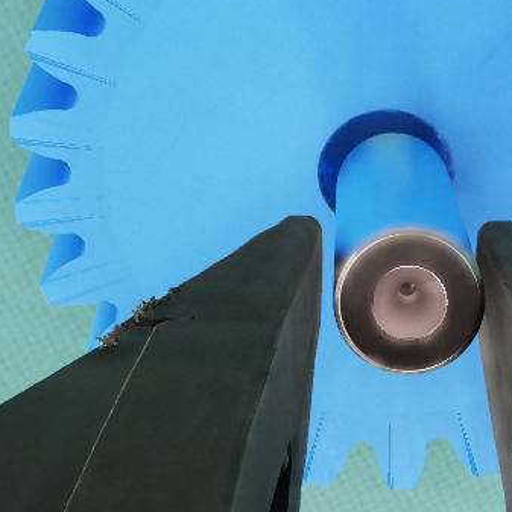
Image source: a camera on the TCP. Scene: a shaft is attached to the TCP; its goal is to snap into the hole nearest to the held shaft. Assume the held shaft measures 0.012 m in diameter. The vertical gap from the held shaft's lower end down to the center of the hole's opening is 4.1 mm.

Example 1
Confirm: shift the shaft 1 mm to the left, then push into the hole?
Not yet. Swing the shaft's tail end 14.0° away from the viewer, pivoting on its leading end. Then make that move, and push it straight in.
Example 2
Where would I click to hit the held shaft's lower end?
(393, 188)
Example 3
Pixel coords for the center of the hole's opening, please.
(385, 172)
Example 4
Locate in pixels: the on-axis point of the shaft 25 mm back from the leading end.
(400, 237)
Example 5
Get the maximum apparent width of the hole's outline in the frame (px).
126 px
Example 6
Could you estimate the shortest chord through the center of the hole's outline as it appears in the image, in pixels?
114 px
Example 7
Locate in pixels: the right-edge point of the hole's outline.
(449, 166)
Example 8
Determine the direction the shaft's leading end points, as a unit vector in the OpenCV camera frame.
[-0.01, -0.13, 0.99]
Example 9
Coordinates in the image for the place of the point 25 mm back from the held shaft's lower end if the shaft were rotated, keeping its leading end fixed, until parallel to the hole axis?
(403, 299)
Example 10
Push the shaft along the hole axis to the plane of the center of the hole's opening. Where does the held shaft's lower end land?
(391, 172)
